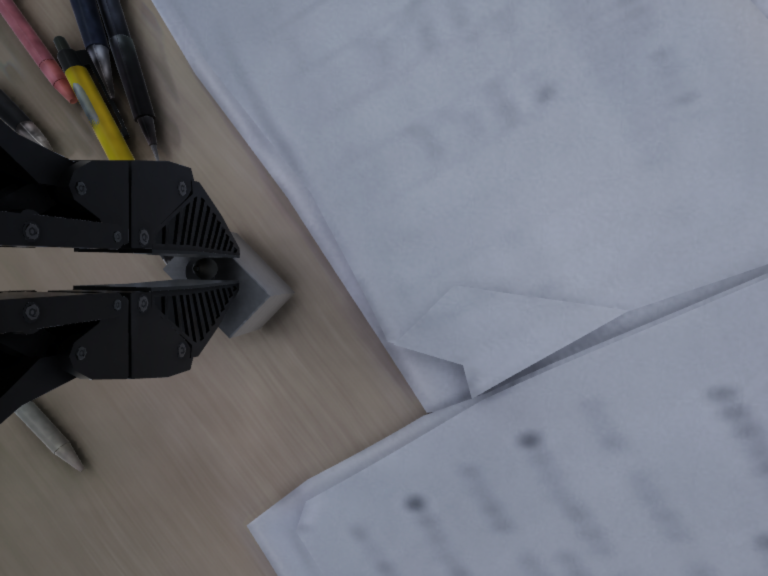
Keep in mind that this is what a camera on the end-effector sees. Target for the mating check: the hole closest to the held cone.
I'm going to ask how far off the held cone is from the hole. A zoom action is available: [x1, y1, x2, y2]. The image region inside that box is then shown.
[130, 230, 240, 340]
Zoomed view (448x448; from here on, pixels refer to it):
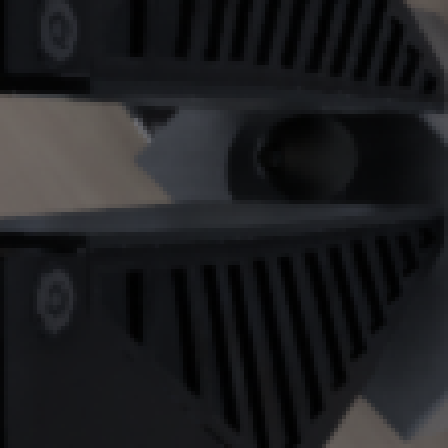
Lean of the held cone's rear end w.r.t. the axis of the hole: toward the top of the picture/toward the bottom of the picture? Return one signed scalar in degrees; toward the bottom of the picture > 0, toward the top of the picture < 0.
1
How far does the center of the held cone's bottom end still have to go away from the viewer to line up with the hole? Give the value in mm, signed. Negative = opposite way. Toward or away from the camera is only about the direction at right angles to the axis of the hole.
4
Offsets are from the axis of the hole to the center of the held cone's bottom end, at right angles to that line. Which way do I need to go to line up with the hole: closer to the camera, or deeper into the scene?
Deeper into the scene.
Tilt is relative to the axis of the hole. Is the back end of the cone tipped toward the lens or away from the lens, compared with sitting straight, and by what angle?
Toward the lens, 16°
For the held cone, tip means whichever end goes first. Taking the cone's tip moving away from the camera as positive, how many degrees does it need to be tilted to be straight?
-16°
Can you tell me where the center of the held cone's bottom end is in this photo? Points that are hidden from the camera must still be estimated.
x=311, y=157
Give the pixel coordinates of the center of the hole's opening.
x=287, y=171
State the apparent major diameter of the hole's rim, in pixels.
131 px
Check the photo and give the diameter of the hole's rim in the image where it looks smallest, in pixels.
123 px
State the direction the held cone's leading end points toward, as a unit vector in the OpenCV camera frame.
[-0.17, -0.04, 0.98]
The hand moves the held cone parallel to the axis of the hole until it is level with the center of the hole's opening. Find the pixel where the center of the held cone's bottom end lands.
x=319, y=157
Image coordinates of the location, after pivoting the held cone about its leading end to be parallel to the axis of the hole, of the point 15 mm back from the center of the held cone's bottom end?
x=238, y=155
